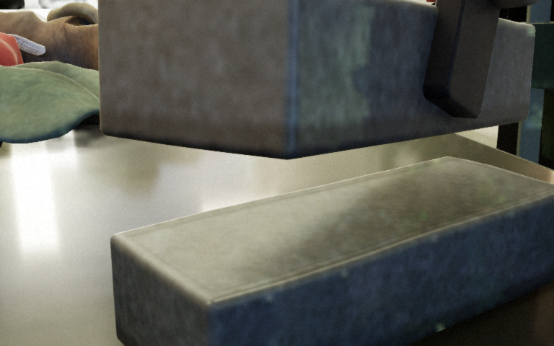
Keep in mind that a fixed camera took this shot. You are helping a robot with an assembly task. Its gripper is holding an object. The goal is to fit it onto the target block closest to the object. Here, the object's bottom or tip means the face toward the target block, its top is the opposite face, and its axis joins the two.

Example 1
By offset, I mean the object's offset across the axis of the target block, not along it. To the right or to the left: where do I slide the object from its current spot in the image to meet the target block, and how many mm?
To the right, 2.2 mm

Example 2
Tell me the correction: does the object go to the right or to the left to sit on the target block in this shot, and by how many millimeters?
To the right, 2.2 millimeters

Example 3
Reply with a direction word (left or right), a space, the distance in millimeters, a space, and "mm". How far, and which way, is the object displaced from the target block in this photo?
left 2.2 mm

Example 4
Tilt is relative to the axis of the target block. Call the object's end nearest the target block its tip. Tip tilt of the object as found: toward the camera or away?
As found, the tip is tilted 6° toward the camera.

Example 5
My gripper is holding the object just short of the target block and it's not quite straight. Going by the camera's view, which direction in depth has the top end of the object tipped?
Away from the camera

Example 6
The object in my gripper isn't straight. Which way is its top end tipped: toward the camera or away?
Away from the camera.

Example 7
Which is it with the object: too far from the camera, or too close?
Too close to the camera, 3.8 mm.
